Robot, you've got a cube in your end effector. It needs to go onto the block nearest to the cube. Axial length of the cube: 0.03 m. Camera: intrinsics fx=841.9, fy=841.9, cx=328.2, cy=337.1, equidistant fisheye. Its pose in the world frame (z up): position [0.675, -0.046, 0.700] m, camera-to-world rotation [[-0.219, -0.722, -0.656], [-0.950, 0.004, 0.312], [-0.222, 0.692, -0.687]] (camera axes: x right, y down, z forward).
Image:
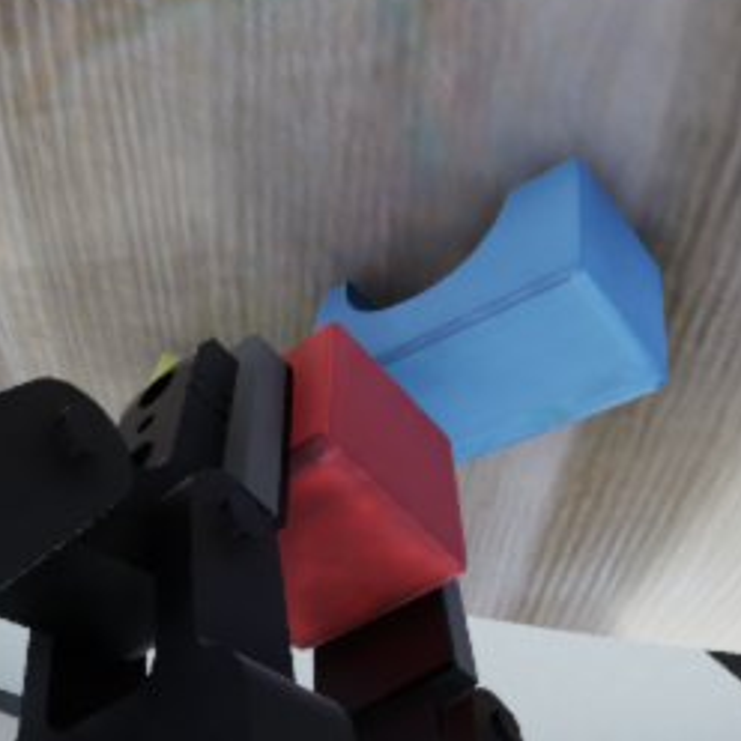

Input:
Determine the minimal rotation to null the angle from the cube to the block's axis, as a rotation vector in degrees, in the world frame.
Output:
[-13, -12, 0]
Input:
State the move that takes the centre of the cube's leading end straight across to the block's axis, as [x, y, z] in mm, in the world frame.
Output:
[-8.6, -21.0, 0.0]
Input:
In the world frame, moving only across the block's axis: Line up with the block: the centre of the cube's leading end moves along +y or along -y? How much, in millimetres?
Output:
-y, 21 mm
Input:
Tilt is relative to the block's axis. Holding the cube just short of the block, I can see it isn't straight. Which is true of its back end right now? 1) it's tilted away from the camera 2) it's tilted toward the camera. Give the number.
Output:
2
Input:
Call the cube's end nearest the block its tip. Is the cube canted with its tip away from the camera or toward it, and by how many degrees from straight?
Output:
Tip away from the camera, 15°
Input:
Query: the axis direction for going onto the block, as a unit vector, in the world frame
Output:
[0.00, 0.00, -1.00]
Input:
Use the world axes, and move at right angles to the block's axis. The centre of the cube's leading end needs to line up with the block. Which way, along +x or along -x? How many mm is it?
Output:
-x, 9 mm
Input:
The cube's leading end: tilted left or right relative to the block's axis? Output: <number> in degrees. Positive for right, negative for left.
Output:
-9
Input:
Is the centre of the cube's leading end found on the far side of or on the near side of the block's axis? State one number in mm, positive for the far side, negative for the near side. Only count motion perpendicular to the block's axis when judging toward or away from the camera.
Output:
-2
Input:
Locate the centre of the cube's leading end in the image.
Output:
(322, 426)
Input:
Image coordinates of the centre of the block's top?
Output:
(470, 397)
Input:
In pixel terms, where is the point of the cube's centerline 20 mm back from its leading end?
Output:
(315, 511)
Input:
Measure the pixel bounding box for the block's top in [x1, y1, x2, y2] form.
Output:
[288, 266, 670, 491]
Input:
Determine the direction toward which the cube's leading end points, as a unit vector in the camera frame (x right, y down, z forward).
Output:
[0.04, -0.51, 0.86]
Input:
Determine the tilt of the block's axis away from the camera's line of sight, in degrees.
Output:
48°
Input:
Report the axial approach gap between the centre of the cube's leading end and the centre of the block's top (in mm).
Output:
14 mm
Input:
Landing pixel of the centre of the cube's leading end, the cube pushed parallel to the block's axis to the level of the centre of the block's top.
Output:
(341, 361)
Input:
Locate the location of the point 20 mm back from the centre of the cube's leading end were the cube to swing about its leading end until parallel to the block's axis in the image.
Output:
(290, 531)
